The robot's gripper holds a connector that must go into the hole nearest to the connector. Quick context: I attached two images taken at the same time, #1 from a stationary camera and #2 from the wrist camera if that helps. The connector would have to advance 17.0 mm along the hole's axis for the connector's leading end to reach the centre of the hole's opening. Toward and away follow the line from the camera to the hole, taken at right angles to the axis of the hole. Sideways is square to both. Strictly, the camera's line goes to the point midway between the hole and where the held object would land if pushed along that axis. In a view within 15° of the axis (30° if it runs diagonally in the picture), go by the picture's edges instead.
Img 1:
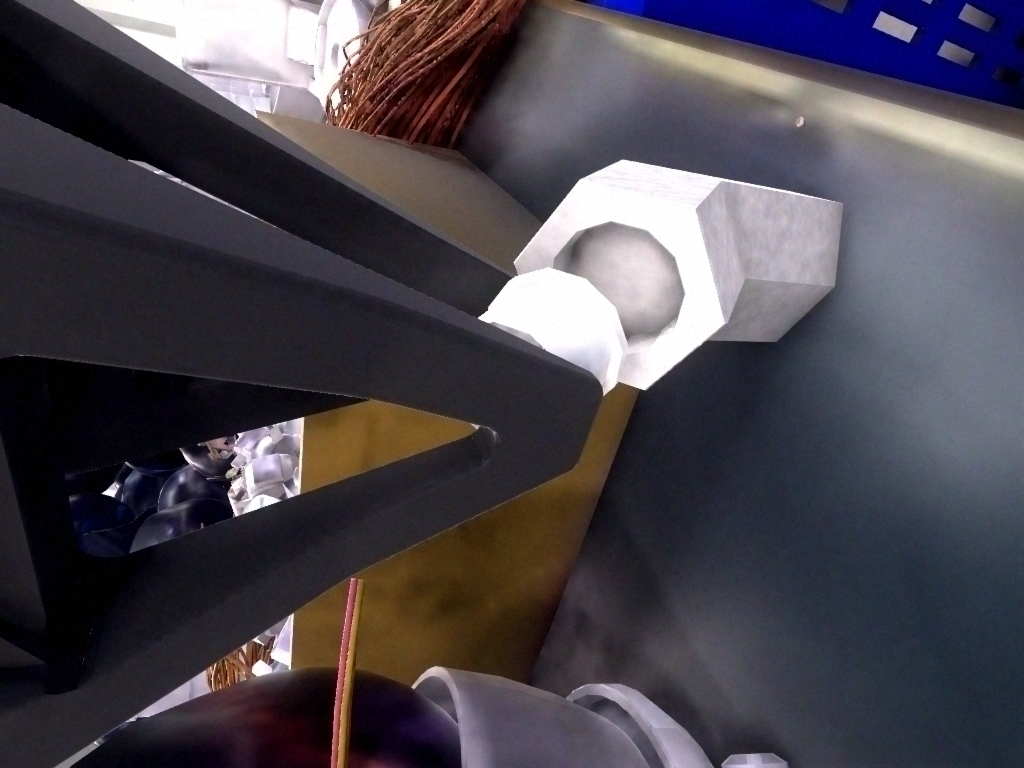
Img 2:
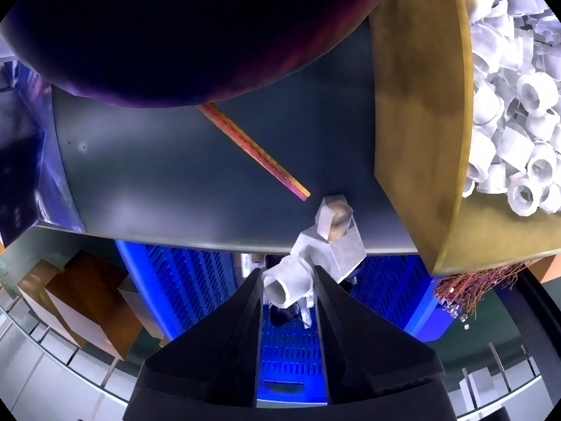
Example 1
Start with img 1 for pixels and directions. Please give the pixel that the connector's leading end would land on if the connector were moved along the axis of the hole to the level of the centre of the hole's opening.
[590, 305]
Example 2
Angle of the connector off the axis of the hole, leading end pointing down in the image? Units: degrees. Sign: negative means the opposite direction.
-3
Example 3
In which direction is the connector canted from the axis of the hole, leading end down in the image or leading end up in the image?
up
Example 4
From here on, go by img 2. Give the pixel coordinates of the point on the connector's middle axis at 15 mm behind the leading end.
[277, 288]
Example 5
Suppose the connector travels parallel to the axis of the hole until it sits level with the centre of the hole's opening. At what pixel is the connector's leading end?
[318, 261]
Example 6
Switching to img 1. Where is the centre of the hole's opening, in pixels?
[613, 291]
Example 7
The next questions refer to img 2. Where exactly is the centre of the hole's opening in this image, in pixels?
[313, 264]
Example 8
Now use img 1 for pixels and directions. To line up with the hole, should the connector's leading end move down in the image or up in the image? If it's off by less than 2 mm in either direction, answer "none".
up
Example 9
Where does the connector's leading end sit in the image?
[556, 339]
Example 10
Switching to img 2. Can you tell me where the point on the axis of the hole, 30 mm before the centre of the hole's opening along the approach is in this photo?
[275, 289]
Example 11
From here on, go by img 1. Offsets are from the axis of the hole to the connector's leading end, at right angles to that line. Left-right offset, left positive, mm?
4 mm
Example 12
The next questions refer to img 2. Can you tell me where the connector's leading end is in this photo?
[298, 275]
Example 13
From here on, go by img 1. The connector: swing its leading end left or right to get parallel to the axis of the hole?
left
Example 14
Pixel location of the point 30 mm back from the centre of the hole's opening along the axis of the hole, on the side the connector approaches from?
[551, 357]
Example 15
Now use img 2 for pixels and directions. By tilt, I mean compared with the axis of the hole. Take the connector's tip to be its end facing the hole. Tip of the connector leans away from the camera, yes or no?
Yes
